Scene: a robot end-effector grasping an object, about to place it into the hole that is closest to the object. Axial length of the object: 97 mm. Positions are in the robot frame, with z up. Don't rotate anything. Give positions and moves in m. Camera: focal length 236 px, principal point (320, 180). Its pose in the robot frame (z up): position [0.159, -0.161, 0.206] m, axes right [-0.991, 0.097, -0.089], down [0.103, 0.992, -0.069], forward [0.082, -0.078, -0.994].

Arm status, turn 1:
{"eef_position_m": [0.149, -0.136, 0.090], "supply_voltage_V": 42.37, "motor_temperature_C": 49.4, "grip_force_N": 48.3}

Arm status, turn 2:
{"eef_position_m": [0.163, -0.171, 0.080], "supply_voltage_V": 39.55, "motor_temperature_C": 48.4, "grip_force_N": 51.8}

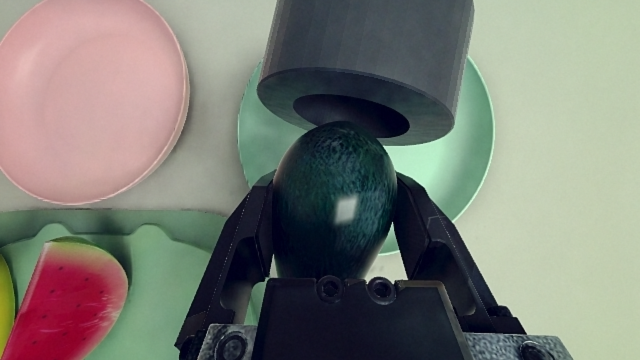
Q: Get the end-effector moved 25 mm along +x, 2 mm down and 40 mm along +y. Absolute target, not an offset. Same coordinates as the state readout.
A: [0.188, -0.131, 0.078]
